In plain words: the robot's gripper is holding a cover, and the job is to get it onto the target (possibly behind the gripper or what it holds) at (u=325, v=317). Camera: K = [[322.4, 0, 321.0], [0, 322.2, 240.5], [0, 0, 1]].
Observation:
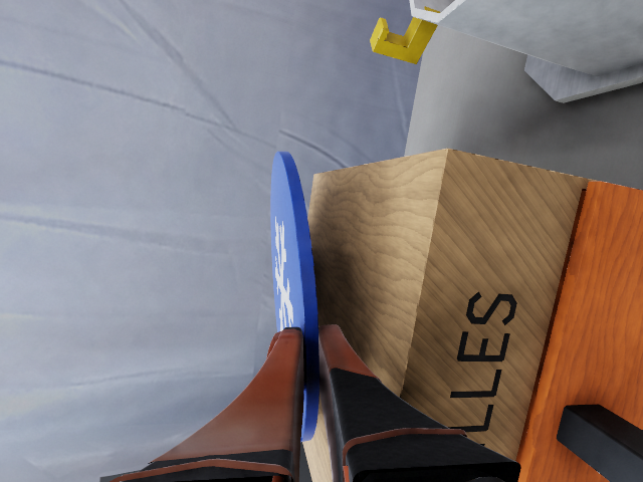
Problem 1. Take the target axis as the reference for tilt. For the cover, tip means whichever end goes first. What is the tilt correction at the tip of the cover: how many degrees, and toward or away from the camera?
4° away from the camera
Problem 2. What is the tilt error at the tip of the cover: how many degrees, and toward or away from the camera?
4° toward the camera
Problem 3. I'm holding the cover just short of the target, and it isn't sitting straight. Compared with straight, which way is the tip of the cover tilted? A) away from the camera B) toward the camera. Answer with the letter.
B
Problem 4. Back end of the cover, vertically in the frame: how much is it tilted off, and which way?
9°, down
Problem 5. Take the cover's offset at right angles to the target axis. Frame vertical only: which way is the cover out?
Toward the top
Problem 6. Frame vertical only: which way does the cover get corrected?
Toward the bottom
